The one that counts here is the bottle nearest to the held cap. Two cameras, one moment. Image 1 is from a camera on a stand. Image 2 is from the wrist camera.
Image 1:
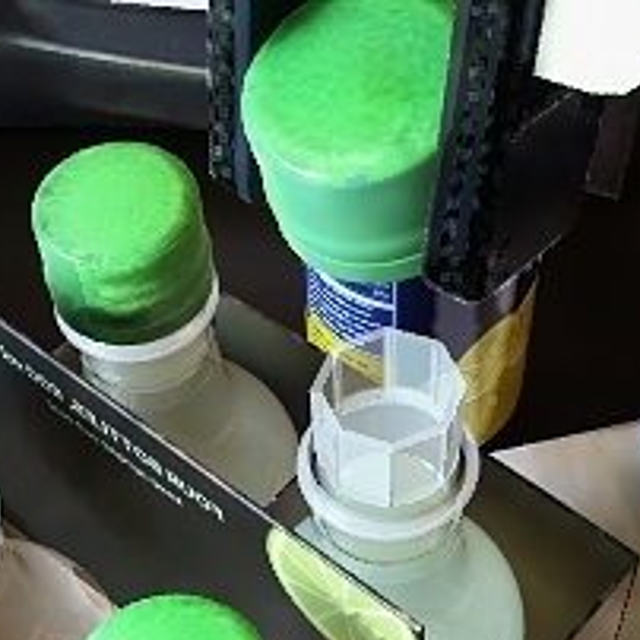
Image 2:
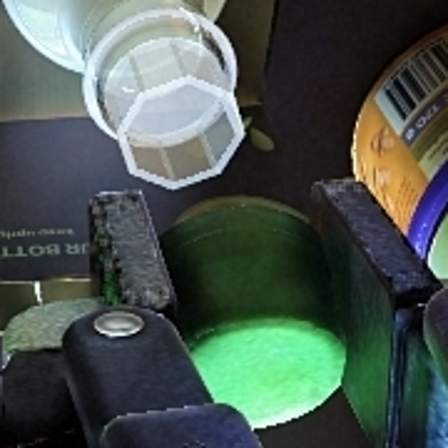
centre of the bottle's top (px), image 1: [388, 387]
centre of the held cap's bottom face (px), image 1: [389, 182]
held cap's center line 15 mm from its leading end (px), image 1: [363, 91]
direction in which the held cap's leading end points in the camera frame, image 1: [0.28, 0.31, 0.91]
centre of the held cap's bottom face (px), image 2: [230, 270]
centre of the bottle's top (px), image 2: [180, 133]
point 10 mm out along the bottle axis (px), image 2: [193, 167]
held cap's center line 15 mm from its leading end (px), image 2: [249, 361]
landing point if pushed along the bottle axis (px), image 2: [178, 132]
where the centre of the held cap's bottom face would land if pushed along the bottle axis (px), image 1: [387, 384]
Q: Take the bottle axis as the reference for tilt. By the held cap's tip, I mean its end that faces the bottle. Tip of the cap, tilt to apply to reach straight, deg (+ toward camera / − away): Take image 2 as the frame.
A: -11°
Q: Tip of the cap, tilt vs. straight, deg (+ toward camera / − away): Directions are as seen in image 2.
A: 11°
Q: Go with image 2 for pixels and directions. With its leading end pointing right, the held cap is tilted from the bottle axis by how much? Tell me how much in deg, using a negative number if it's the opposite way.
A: 7
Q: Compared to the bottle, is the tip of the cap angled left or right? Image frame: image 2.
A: Right.
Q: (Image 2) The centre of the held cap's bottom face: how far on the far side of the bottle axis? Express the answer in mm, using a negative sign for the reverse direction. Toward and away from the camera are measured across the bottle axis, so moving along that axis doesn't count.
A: 0
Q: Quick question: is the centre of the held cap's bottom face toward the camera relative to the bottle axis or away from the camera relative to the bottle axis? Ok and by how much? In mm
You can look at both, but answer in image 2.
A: 0 mm
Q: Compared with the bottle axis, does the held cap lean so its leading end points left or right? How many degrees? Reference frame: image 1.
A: right, 10°
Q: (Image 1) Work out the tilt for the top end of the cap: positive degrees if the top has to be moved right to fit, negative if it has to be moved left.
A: +10°
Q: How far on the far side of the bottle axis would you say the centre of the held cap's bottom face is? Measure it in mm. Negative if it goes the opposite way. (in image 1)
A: 0
